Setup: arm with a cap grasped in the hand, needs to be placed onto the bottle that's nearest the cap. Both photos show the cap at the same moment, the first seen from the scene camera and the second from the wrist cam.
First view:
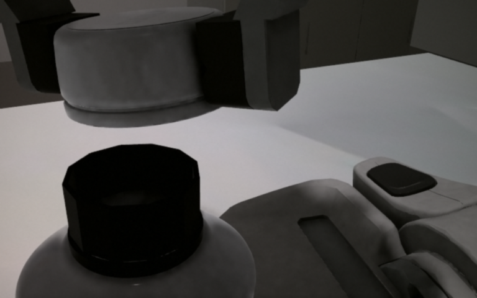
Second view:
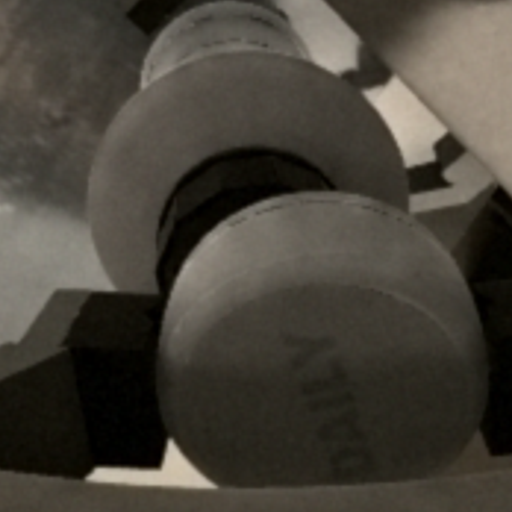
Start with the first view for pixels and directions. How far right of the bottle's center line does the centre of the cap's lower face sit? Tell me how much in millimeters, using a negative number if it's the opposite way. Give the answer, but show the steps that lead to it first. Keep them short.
Leading end at (154, 98), bottle at (133, 172)
Gap along the axis ≈ 20.3 mm
Pushed straight on, it lands at (158, 173)
Its miss has a component of 25.0 px right
Scale that way ≈ 3.98 px/mm
Offset = 25.0 / 3.98 = 6.3 mm
So: 6.3

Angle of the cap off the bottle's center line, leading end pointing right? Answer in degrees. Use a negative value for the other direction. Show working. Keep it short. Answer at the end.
Leading end at (154, 98)
10 mm back along its center line: (148, 56)
If it were straight, that would be at (152, 57)
The difference has a component of 4.4 px left
At about 4.46 px/mm, that's 4.4 / 4.46 = 1.0 mm
Its tail end leans asin(1.0 / 10) = 6° that way, so its leading end points right
So: 6

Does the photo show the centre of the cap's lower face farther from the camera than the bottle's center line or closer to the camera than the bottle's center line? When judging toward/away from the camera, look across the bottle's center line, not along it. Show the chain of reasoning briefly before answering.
The first view: leading end at (154, 98), bottle at (133, 172)
The second view: leading end at (319, 328), bottle at (263, 282)
Let g be the gap along the axis, d the offset away from the first view's camera, and s the offset to the right in the first view
s ≈ 6.3 mm
In the first view it looks 16.9 mm out along the axis: 0.88 g + 0.48 d - 0.01 s = 16.9
In the second view it looks 7.6 mm out along the axis: 0.45 g - 0.76 d - 0.46 s = 7.6
Solving: g = 20.3 mm, d = -1.8 mm
So: Closer

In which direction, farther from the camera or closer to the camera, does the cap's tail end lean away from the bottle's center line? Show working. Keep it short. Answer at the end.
If it were straight, the cap would be seen about 70° from end-on
It's seen about 74° from end-on
Its tail end leans 74 - 70 = 4° farther from the camera, so its leading end points closer to the camera
So: Farther

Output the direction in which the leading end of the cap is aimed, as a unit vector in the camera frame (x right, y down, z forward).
[0.08, 0.92, 0.39]

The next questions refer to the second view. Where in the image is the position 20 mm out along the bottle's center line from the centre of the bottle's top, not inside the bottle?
(275, 346)

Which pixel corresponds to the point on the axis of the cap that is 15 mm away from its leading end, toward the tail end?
(323, 391)

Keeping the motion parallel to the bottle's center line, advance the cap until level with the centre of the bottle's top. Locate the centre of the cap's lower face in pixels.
(300, 266)

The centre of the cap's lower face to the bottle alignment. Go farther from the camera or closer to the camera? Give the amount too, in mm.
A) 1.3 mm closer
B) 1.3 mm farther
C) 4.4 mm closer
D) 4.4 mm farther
B

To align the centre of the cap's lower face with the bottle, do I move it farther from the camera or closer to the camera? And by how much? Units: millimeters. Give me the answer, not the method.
Farther, 1.3 mm

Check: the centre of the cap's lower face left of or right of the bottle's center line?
Right

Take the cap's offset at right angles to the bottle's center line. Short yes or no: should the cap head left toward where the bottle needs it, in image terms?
Yes

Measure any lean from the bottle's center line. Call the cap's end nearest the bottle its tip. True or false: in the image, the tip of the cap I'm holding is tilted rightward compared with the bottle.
True

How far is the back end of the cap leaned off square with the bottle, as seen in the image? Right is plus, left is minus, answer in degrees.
-7°
